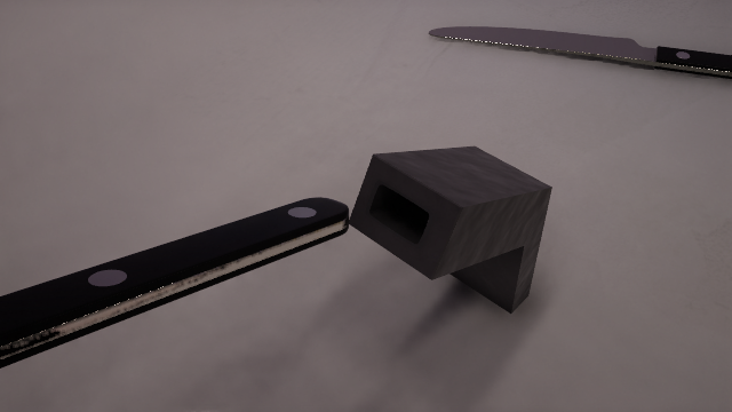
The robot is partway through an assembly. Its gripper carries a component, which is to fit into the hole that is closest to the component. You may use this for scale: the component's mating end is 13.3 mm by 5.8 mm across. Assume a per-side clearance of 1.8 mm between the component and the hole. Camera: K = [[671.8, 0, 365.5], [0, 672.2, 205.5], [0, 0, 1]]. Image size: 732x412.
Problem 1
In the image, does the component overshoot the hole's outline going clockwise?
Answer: No.
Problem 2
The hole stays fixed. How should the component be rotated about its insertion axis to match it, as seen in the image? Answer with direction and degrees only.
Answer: clockwise 13 degrees
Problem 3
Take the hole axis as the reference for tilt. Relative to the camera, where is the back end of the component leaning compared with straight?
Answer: Away from the camera
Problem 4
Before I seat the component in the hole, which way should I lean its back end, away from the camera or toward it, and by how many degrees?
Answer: Toward the camera, by 7 degrees.
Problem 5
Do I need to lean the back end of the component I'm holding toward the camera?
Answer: Yes.
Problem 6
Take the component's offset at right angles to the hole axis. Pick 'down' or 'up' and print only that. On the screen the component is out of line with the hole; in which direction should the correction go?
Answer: down
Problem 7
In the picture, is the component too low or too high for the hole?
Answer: It's too high in the picture.
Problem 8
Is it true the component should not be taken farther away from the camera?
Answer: Yes
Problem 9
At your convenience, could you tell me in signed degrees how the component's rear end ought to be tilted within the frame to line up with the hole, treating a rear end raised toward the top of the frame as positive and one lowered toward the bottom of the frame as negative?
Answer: +7°
